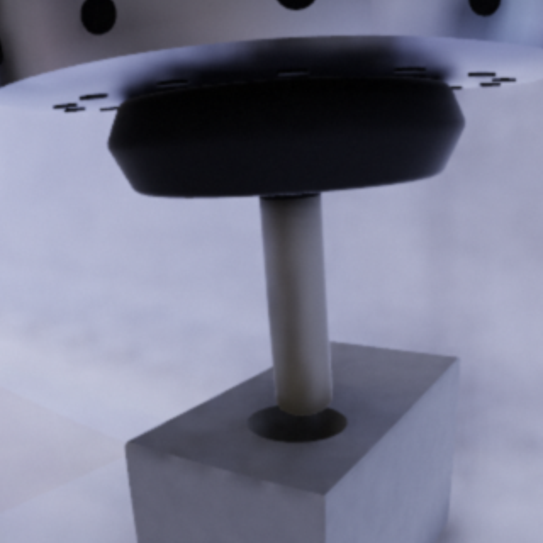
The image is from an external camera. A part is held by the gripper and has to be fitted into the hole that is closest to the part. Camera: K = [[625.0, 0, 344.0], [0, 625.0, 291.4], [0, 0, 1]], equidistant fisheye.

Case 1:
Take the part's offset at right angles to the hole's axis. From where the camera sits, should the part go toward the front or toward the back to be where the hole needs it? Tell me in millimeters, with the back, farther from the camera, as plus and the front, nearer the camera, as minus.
-1.8 mm
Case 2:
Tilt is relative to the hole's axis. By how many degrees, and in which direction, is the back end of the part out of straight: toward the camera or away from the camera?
5°, toward the camera
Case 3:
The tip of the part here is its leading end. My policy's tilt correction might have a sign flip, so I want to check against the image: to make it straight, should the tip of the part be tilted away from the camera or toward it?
The tip should be tilted toward the camera.
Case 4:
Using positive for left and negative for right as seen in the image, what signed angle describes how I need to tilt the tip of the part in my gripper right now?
4°
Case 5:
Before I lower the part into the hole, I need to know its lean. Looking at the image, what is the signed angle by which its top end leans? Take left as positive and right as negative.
4°
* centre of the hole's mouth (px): [297, 421]
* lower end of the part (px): [304, 407]
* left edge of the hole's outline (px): [246, 421]
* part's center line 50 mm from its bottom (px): [281, 27]
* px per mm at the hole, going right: 7.4
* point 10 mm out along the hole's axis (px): [296, 351]
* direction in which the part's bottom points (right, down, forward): [0.05, 0.96, 0.27]
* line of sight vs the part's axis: 64 degrees
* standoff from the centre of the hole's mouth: 1.5 mm
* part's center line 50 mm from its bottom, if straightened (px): [307, 33]
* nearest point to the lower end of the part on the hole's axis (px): [296, 411]
